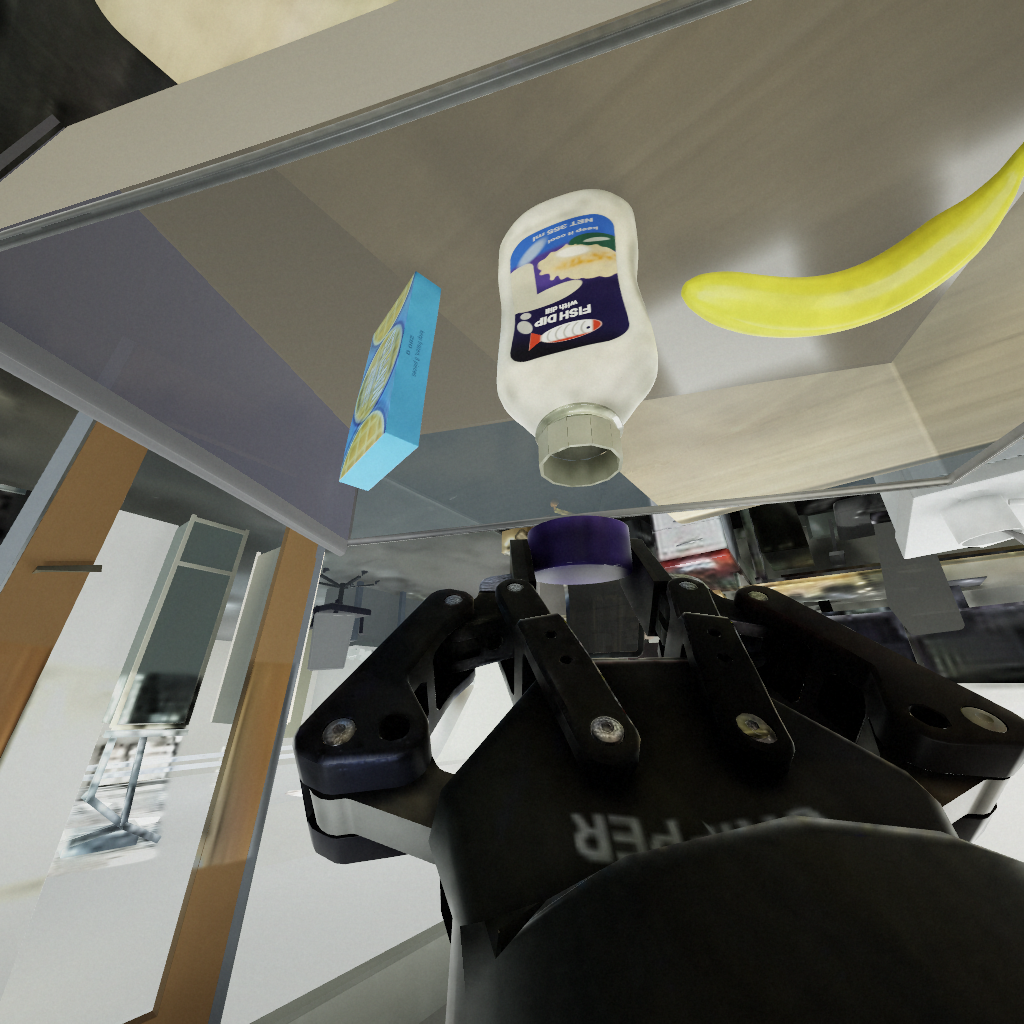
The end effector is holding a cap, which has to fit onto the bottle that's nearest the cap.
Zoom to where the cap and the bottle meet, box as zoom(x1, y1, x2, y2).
zoom(480, 410, 690, 620)
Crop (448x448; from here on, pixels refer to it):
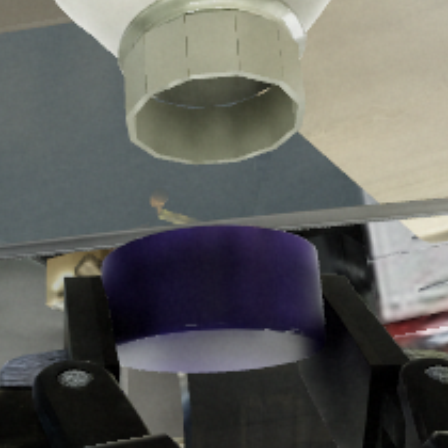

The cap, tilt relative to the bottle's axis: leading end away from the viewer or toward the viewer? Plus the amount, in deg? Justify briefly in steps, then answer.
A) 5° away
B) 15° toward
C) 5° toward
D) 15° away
Leading end at [205, 260]
10 mm back along its center line: [209, 312]
If it were straight, that would be at [208, 311]
The difference has a component of 1.6 px away from the viewer
At about 1.76 px/mm, that's 1.6 / 1.76 = 0.9 mm
Its rear end leans asin(0.9 / 10) = 5° that way, so its leading end points toward the viewer
Answer: C

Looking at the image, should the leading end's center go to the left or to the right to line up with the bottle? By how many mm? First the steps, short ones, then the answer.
Leading end at [205, 260], bottle at [214, 122]
Gap along the axis ≈ 30.4 mm
Pushed straight on, it lands at [196, 122]
Its miss has a component of 18.5 px to the left
Scale that way ≈ 4.97 px/mm
Offset = 18.5 / 4.97 = 3.7 mm
Answer: 3.7 mm right
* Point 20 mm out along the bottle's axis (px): [221, 211]
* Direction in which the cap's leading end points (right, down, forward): [-0.02, -0.94, 0.34]
